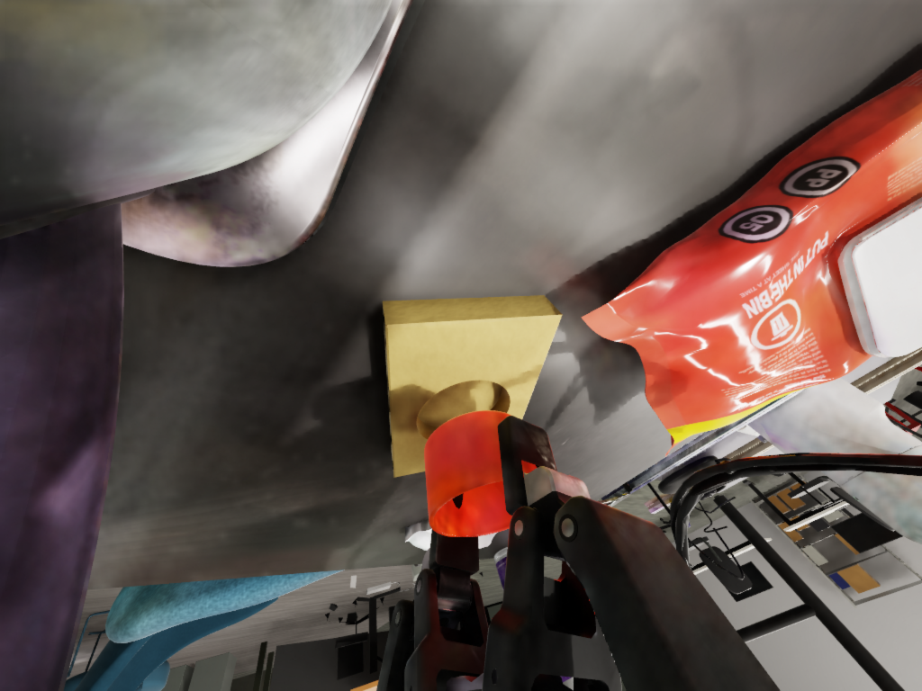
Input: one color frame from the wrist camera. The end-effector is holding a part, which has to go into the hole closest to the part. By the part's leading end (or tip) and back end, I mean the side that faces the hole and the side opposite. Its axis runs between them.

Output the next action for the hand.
Tilt the part's back end 4° right, pivoting on its leading end. Then guide it straight in.
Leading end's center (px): [474, 440]
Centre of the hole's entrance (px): [464, 414]
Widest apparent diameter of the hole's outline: 97 px
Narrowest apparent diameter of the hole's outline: 57 px
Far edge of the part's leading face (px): [482, 463]
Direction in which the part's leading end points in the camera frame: [-0.19, -0.62, 0.76]
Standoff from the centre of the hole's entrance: 16 mm
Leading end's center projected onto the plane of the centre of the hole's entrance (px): [465, 414]
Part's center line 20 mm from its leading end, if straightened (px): [487, 478]
